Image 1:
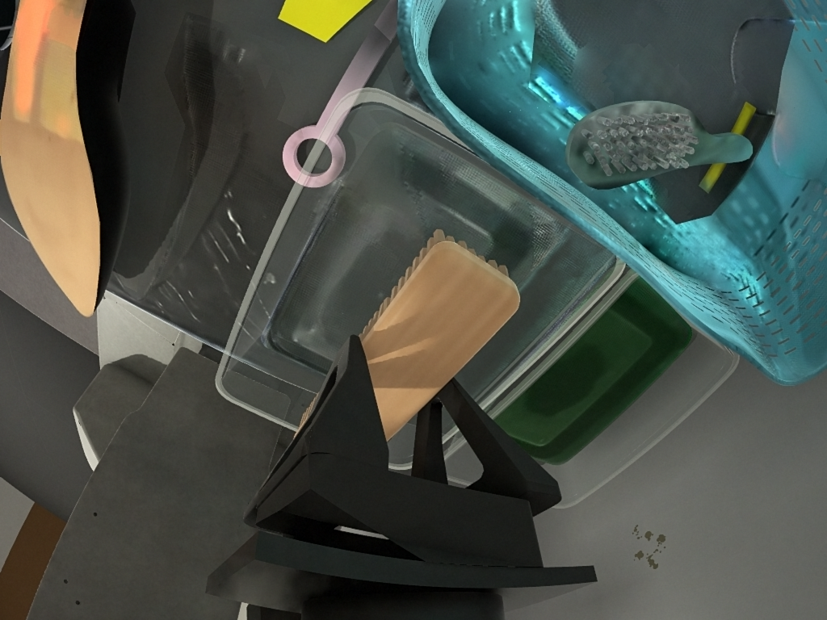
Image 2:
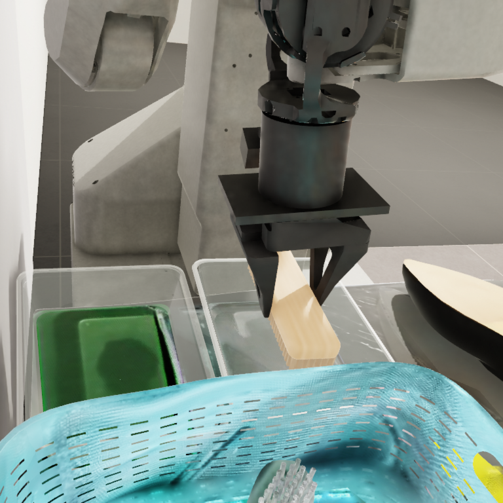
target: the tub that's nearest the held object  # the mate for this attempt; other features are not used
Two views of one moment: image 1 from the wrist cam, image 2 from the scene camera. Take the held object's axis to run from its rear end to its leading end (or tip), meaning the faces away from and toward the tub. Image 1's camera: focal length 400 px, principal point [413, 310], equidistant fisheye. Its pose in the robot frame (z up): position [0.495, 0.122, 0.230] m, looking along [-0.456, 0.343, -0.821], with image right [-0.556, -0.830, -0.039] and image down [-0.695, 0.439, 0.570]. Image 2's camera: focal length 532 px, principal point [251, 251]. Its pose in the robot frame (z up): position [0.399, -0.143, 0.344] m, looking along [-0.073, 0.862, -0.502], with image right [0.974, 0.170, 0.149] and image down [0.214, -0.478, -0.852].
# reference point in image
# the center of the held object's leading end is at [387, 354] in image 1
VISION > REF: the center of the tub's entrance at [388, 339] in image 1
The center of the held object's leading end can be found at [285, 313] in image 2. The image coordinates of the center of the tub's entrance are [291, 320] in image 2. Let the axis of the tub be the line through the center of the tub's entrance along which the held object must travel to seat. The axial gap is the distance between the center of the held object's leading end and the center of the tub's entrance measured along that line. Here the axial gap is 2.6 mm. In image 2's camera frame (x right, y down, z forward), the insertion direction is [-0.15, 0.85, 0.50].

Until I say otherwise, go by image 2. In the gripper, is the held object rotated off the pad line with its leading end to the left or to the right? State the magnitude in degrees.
left, 8°

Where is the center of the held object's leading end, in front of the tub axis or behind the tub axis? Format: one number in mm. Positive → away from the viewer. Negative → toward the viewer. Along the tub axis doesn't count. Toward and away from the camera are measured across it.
4

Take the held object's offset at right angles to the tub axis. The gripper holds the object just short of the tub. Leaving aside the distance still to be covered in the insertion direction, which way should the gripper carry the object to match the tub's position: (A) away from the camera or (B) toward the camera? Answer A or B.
B

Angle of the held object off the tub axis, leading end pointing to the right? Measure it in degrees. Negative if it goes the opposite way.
-1

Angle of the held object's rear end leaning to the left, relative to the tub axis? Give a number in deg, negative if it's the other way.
-1

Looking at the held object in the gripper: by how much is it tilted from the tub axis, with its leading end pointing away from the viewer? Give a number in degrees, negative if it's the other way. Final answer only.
0
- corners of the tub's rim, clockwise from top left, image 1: [364, 73], [629, 261], [403, 472], [215, 390]
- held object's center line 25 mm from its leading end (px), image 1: [381, 393]
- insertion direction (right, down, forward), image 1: [0.04, -0.57, 0.82]
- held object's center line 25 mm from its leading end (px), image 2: [291, 288]
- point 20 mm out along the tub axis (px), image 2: [296, 300]
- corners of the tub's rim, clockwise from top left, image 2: [193, 259], [324, 258], [418, 401], [239, 418]
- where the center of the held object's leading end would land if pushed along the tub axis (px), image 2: [284, 316]
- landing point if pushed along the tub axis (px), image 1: [388, 351]

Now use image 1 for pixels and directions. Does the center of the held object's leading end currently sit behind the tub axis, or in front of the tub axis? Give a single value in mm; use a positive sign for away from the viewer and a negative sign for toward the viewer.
7

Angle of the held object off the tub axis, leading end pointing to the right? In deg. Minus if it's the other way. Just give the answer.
1
